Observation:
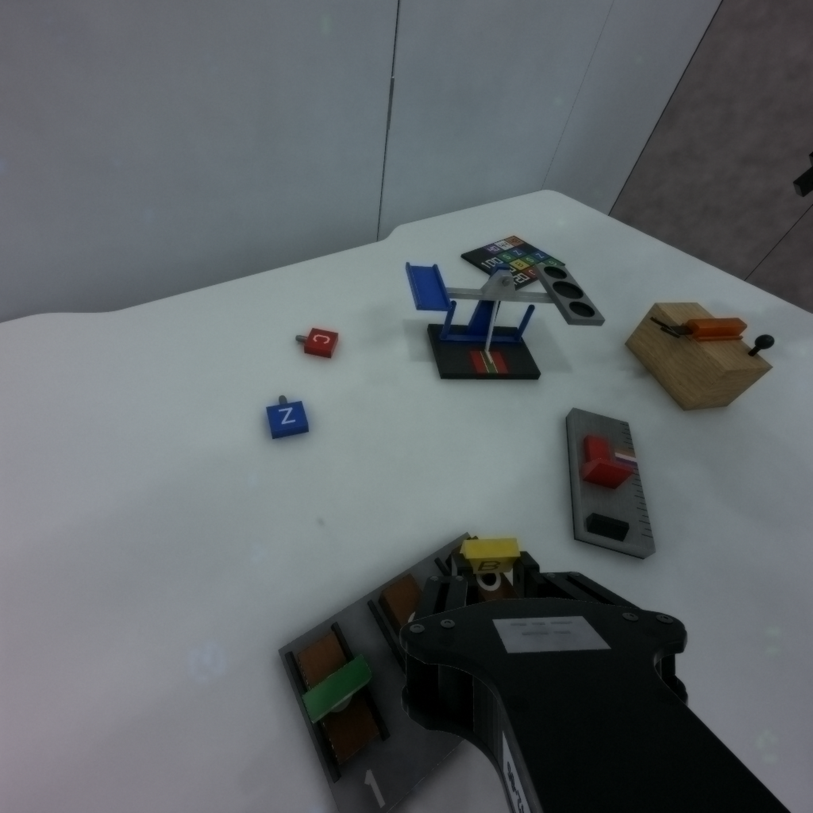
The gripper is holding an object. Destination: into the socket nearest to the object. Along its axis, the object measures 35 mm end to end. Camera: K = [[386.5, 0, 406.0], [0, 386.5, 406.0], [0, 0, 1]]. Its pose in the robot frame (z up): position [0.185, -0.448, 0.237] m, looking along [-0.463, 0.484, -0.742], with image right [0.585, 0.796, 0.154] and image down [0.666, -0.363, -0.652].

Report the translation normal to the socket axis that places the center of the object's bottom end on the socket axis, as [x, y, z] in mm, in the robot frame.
[4.6, 2.5, 0.0]
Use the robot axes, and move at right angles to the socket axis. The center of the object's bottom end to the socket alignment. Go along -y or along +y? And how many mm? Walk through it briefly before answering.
Move right ≈ 4.8 mm, along [0.59, 0.81, 0.00]
Move down in the image ≈ 2.3 mm, along [0.81, -0.59, 0.00]
y: 4.8 × 0.81 + 2.3 × -0.59 = 2.5 mm
Final answer: 2.5 mm +y
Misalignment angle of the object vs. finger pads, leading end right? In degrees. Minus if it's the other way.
1
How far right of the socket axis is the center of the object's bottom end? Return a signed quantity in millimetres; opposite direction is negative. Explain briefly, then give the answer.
Leading end at [480, 571], socket at [488, 577]
Gap along the axis ≈ 2.0 mm
Pushed straight in, it lands at [479, 572]
Its miss has a component of 8.4 px left
Scale that way ≈ 1.76 px/mm
Offset = 8.4 / 1.76 = 4.8 mm
Final answer: -4.8
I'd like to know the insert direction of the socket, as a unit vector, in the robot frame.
[0.00, 0.00, -1.00]
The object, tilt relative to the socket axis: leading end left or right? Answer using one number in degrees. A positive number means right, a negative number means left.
9
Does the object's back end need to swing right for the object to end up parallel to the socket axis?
yes
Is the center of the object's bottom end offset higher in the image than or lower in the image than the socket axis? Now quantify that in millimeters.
2.3 mm higher
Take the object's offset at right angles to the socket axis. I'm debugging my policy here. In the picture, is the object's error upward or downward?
Upward
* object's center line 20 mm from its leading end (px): [486, 558]
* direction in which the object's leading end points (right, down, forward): [-0.01, 0.65, 0.76]
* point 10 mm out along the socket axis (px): [494, 571]
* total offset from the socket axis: 5.3 mm
